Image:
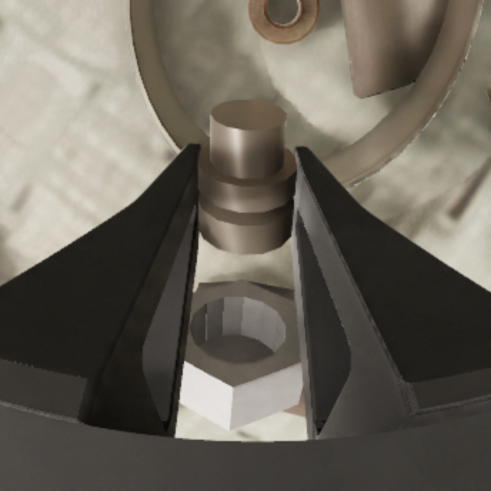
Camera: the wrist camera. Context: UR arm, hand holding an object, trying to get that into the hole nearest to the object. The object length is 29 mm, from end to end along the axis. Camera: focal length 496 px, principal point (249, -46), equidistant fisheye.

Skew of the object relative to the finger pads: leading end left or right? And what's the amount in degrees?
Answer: left, 1°

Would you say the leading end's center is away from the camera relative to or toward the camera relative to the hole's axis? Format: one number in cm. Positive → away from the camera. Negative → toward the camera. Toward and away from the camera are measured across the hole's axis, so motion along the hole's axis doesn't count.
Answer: 0.42

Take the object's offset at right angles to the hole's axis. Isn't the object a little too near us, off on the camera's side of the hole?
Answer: No

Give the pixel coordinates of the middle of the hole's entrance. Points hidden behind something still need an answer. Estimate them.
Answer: (237, 328)

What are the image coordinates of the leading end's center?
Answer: (245, 225)

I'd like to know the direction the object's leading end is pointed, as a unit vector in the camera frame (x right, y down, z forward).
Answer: [-0.04, 0.99, 0.10]

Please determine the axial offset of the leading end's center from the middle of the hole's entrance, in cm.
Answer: 3.27 cm

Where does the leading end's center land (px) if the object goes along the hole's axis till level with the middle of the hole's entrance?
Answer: (238, 316)

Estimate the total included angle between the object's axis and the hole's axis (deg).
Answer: 1°
